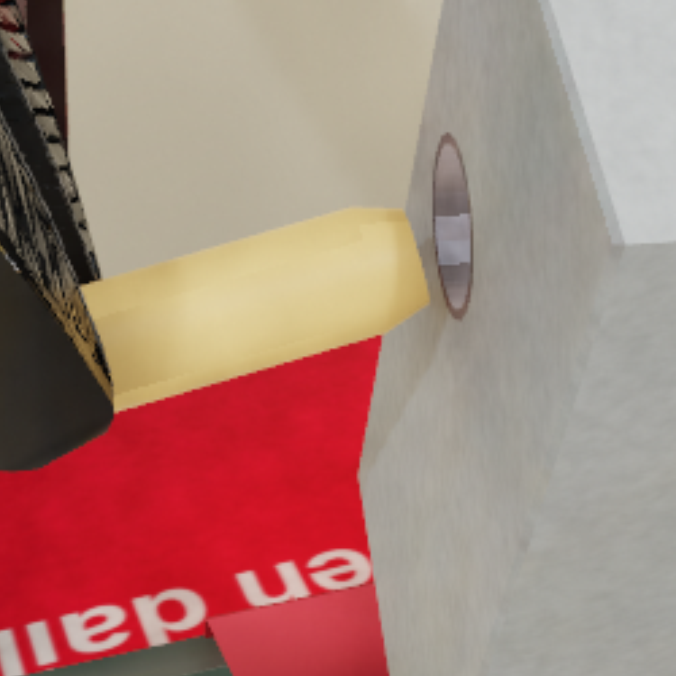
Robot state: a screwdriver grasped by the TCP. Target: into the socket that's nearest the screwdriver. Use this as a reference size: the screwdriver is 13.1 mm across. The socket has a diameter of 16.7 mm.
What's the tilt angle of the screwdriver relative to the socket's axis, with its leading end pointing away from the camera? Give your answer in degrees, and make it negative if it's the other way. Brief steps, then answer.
If it were straight, the screwdriver would be seen about 79° from end-on
It's seen about 86° from end-on
Its rear end leans 86 - 79 = 7° away from the camera, so its leading end points towards the camera
Answer: -7

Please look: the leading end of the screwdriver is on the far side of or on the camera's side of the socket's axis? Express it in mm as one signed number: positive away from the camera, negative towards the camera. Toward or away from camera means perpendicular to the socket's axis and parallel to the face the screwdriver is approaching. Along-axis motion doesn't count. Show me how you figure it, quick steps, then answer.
Leading end at (415, 255), socket at (451, 226)
Gap along the axis ≈ 3.8 mm
Pushed straight in, it lands at (451, 253)
Its miss has a component of 2.3 px away from the camera
Scale that way ≈ 2.07 px/mm
Offset = 2.3 / 2.07 = 1.1 mm
Answer: +1.1

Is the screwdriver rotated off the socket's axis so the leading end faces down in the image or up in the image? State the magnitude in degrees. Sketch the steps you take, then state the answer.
Leading end at (415, 255)
30 mm back along its center line: (127, 339)
If it were straight, that would be at (116, 274)
The difference has a component of 66.5 px down in the image
At about 10.25 px/mm, that's 66.5 / 10.25 = 6.5 mm
Its rear end leans asin(6.5 / 30) = 13° that way, so its leading end points up in the image
Answer: Up, 13°

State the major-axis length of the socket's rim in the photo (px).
165 px

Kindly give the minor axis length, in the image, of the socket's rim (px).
34 px

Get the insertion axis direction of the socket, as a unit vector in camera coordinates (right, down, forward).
[0.98, -0.03, 0.21]

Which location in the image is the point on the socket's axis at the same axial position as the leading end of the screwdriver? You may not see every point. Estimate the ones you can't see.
(415, 228)
